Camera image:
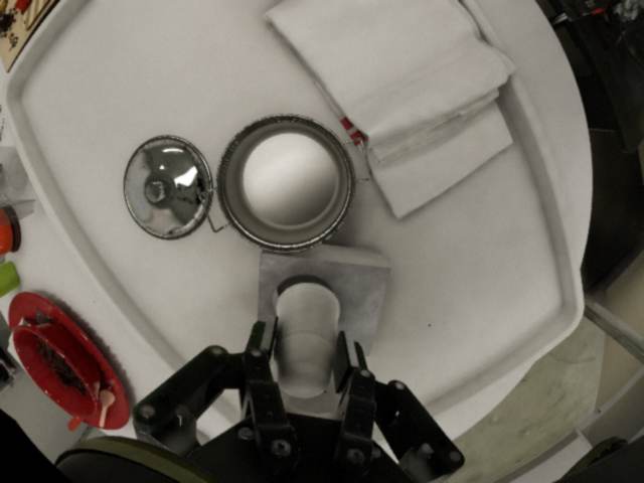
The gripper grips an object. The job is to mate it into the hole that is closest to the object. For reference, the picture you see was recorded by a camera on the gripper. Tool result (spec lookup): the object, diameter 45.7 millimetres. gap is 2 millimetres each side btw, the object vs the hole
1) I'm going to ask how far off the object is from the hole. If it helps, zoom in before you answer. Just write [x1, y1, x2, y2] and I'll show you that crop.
[190, 220, 410, 440]
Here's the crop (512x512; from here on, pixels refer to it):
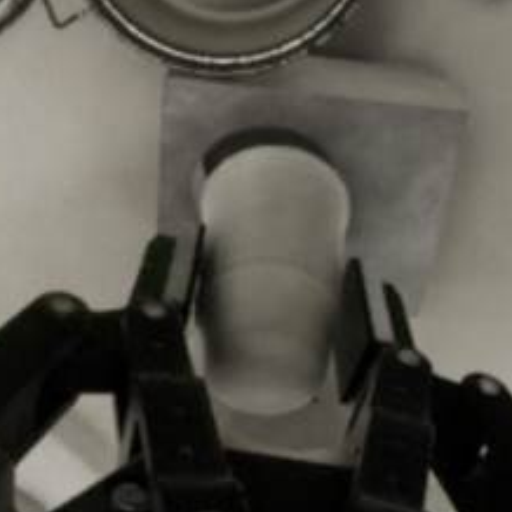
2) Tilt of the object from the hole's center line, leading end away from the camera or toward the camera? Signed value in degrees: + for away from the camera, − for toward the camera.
-5
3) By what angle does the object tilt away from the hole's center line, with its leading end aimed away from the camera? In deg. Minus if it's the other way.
-5
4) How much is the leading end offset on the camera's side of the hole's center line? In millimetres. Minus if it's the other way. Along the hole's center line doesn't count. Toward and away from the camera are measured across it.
4.6
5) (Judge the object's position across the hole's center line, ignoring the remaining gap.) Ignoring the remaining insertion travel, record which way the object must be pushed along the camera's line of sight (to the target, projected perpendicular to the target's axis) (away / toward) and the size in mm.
Away, 4.6 mm
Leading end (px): [275, 207]
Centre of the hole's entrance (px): [266, 194]
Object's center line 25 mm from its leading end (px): [272, 259]
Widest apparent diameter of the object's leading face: 148 px
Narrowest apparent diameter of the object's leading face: 119 px
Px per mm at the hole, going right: 3.0
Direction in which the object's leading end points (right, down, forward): [-0.01, -0.38, 0.92]
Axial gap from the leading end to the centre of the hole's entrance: 16.5 mm
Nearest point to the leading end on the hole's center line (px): [264, 219]
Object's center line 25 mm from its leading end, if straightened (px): [272, 253]
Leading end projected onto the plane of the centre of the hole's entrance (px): [276, 182]
